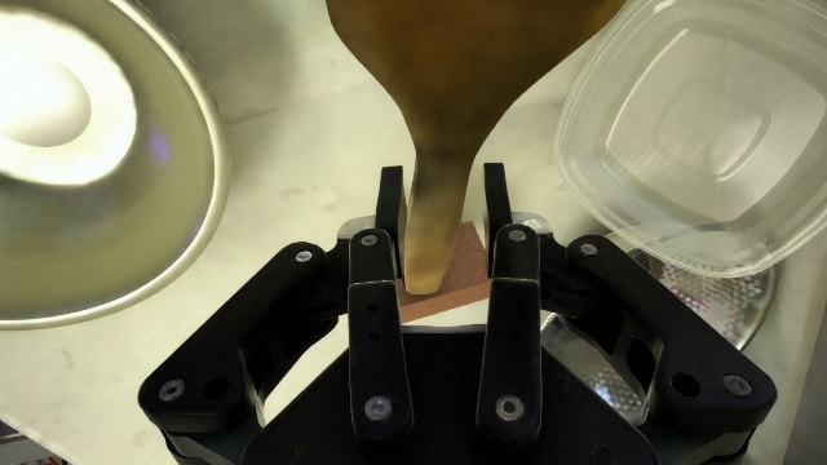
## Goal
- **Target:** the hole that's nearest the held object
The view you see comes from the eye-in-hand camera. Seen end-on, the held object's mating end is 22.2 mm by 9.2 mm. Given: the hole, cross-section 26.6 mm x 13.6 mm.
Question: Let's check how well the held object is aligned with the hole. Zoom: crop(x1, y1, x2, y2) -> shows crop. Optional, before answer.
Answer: crop(370, 220, 500, 350)
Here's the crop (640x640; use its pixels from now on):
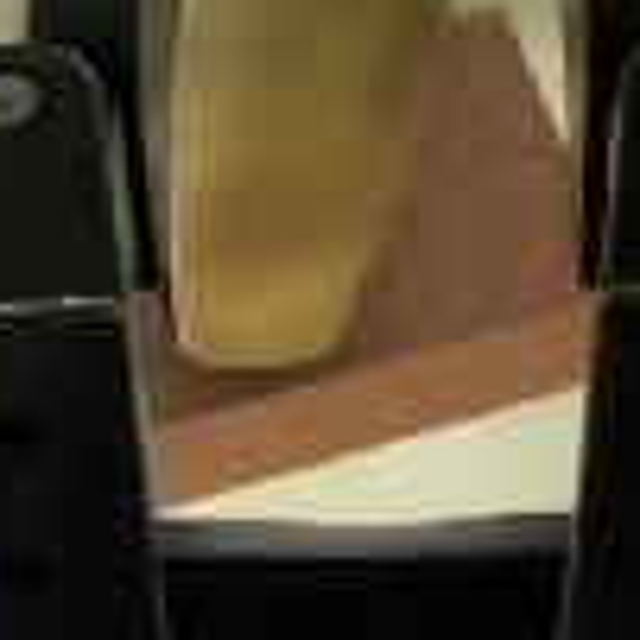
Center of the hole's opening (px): (262, 290)
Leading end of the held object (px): (255, 333)
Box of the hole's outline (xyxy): [157, 228, 366, 353]
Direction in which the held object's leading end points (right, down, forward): [-0.03, 0.34, 0.94]
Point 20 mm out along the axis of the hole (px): (272, 225)
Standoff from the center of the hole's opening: 2 mm
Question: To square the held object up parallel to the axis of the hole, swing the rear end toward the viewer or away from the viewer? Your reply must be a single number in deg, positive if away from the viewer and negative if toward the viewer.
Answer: +9.0
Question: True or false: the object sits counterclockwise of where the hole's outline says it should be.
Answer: False.
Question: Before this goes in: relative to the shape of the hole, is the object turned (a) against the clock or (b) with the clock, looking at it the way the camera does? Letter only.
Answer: b
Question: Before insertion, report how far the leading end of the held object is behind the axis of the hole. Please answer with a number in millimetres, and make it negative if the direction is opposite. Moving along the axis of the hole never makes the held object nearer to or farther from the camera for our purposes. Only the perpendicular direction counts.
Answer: -7
